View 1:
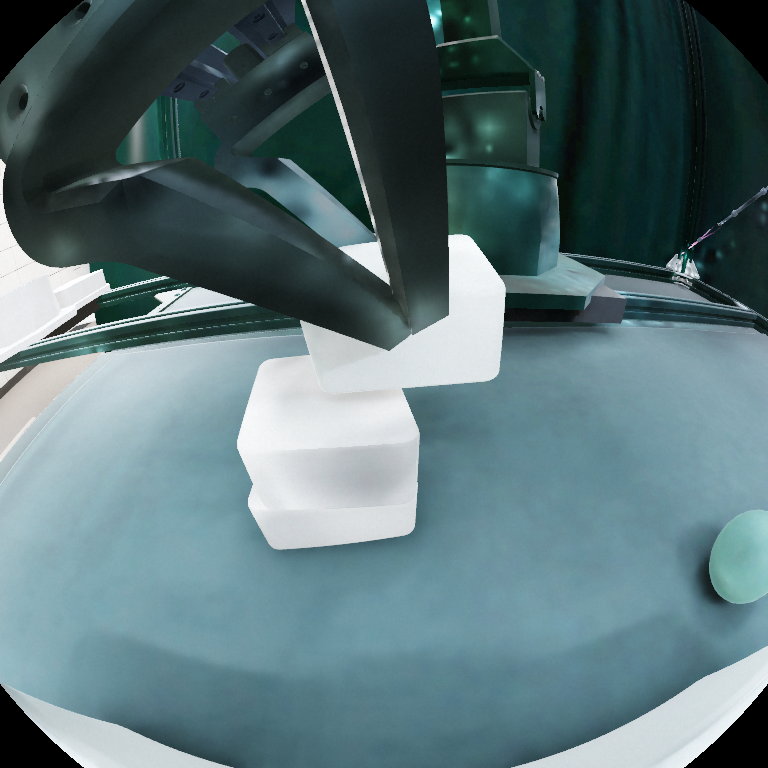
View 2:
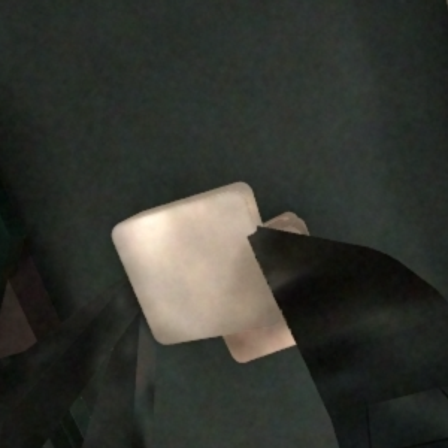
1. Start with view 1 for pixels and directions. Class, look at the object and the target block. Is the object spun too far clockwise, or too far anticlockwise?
clockwise
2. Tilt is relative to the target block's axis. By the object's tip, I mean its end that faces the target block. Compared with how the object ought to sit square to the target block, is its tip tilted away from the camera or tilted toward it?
Away from the camera
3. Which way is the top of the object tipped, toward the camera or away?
toward
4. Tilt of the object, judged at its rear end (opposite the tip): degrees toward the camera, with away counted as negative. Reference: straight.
5.6°
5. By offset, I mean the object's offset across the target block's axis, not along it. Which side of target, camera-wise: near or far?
Far.
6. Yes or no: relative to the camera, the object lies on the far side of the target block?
Yes
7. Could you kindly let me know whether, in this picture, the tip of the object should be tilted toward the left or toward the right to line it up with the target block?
The tip should be tilted toward the left.
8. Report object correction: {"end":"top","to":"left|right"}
{"end":"top","to":"right"}
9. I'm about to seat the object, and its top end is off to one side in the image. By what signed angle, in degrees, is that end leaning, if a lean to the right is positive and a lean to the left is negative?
-5.4°
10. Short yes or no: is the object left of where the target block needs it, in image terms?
No
